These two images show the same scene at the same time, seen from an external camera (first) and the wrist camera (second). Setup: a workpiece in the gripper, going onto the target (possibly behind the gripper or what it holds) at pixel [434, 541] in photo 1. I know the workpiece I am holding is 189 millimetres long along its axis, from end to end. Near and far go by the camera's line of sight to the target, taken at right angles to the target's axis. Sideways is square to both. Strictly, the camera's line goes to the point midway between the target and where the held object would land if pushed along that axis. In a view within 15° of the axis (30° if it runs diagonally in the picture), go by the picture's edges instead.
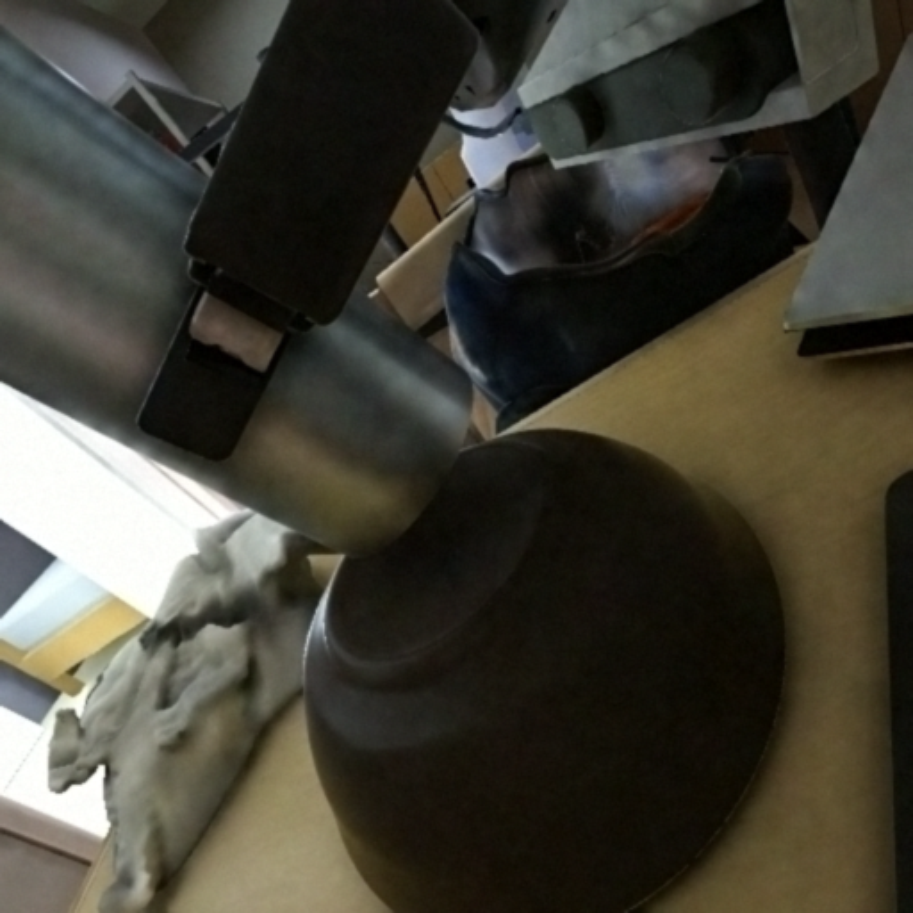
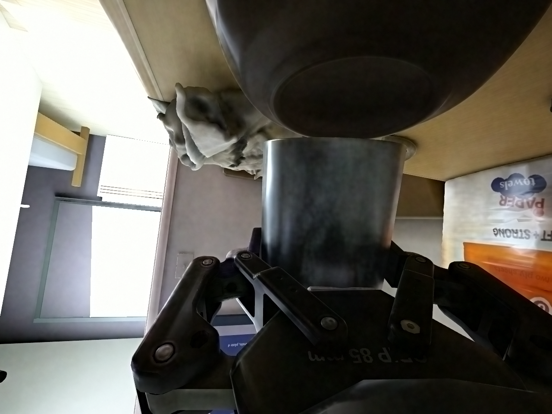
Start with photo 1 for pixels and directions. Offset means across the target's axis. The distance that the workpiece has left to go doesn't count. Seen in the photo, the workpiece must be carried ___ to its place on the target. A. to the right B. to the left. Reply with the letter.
B
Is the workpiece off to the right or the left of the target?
It's off to the right.
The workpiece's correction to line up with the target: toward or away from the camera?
Toward
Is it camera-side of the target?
No.
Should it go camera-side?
Yes.
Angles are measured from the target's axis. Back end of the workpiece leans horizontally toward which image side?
Left
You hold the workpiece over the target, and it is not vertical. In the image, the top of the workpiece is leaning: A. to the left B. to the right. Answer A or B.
A
